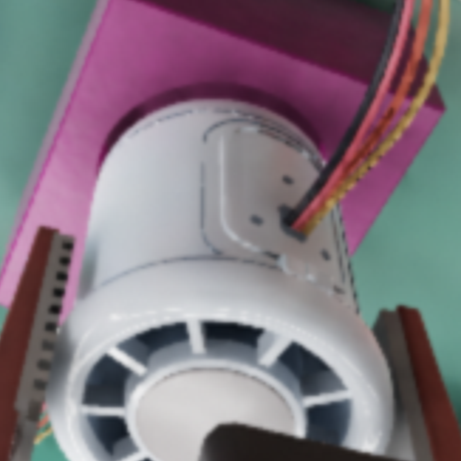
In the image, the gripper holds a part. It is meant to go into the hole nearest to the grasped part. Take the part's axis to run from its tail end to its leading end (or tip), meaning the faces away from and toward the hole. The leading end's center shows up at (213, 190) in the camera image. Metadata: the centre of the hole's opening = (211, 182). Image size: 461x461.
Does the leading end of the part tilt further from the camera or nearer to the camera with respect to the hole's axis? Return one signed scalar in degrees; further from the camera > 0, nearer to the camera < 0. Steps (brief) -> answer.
Leading end at (213, 190)
50 mm back along its center line: (214, 362)
If it were straight, that would be at (213, 361)
The difference has a component of 0.8 px further from the camera
At about 4.26 px/mm, that's 0.8 / 4.26 = 0.2 mm
Its tail end leans asin(0.2 / 50) = 0° that way
=> 0

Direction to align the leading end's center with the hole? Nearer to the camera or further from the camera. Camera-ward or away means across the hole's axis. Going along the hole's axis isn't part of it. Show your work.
Leading end at (213, 190), hole at (211, 182)
Gap along the axis ≈ 6.9 mm
Pushed straight in, it lands at (213, 172)
Its miss has a component of 10.2 px nearer to the camera
Scale that way ≈ 3.68 px/mm
Offset = 10.2 / 3.68 = 2.8 mm
=> further
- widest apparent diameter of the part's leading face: 224 px
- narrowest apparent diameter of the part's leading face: 180 px
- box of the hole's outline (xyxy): [97, 81, 330, 273]
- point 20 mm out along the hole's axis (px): (211, 239)
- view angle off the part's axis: 36°
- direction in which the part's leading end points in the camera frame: [0.14, -0.48, 0.87]
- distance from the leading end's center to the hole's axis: 2.8 mm
